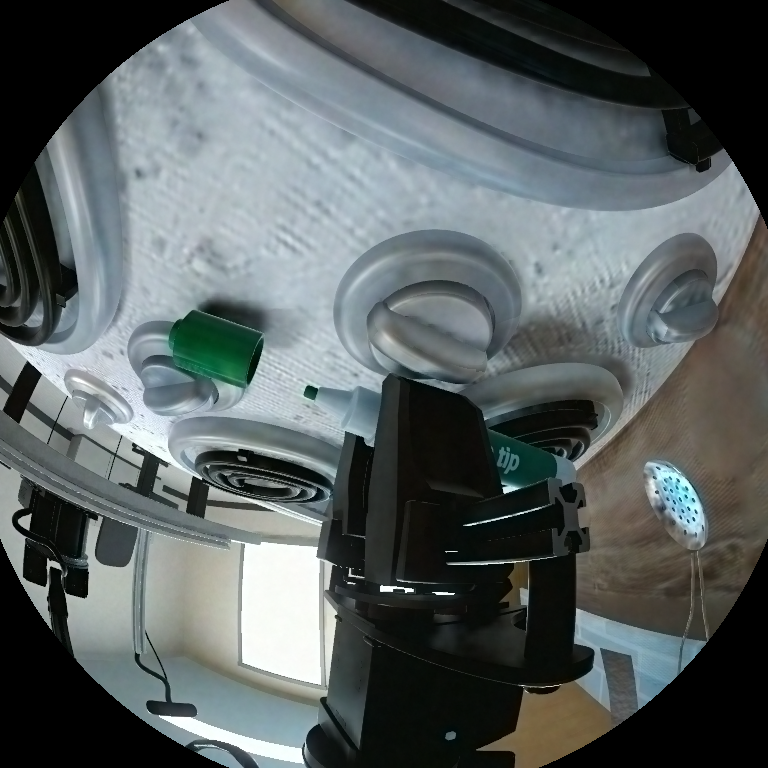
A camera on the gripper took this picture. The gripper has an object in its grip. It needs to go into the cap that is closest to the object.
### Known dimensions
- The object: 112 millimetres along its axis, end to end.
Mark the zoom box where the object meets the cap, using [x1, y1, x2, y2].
[210, 270, 400, 460]
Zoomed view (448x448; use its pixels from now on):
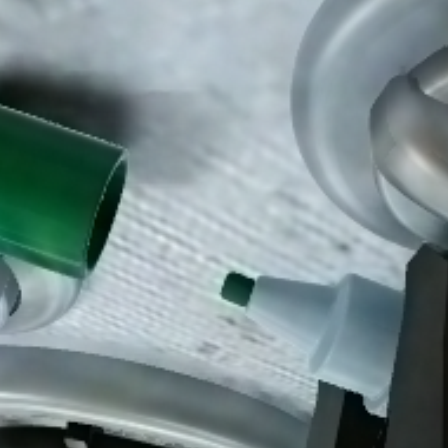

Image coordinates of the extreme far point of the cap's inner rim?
[114, 218]

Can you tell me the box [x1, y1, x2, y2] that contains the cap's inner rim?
[87, 160, 126, 269]

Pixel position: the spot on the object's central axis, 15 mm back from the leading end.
[339, 327]

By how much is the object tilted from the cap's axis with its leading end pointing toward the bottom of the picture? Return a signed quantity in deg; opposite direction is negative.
-3

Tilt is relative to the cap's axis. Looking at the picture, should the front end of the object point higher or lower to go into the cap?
lower

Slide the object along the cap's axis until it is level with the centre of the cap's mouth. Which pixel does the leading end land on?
[93, 241]

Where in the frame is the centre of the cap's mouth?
[106, 215]

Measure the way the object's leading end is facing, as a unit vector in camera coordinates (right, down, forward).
[-0.90, -0.36, -0.25]

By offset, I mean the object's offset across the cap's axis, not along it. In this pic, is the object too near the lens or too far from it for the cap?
Too near

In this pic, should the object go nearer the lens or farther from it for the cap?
Farther

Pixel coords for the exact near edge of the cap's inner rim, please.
[98, 210]

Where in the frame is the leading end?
[223, 283]

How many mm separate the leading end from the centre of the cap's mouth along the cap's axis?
16.4 mm

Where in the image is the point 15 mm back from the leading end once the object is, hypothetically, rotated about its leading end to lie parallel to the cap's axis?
[340, 320]

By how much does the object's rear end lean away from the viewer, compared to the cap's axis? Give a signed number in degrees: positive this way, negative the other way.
-2

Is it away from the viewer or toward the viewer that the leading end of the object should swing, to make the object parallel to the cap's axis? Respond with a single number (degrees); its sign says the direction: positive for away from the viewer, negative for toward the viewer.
-2
